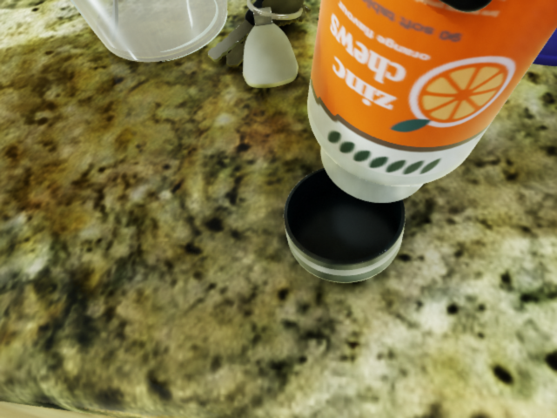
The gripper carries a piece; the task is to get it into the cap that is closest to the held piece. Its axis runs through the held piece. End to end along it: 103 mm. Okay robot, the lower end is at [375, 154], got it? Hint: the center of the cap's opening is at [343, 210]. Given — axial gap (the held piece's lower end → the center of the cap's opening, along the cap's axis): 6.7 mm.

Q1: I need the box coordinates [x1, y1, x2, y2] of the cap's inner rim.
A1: [286, 166, 401, 261]

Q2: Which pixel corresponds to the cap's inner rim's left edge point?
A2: [287, 209]

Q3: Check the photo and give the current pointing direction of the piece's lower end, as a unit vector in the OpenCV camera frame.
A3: [-0.04, 0.46, 0.89]

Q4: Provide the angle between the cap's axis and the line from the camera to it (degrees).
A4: 34°

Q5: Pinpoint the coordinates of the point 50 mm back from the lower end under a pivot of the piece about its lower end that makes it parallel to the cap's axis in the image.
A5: [383, 24]

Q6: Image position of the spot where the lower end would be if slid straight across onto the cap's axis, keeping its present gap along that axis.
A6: [343, 198]

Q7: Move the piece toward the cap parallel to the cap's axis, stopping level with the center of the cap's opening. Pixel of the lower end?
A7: [374, 167]

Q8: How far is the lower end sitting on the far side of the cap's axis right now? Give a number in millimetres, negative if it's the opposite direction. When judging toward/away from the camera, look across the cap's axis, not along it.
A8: 18

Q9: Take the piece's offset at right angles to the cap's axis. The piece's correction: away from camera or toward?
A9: Toward the camera.

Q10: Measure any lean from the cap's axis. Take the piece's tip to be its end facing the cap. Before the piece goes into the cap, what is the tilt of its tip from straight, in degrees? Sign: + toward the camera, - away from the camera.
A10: -6°

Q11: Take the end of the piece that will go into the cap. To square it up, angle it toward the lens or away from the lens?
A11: Toward the lens

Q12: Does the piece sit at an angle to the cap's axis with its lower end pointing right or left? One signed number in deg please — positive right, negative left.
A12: -10

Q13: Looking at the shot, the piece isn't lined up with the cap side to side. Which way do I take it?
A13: Left

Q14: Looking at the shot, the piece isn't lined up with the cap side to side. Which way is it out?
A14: Right
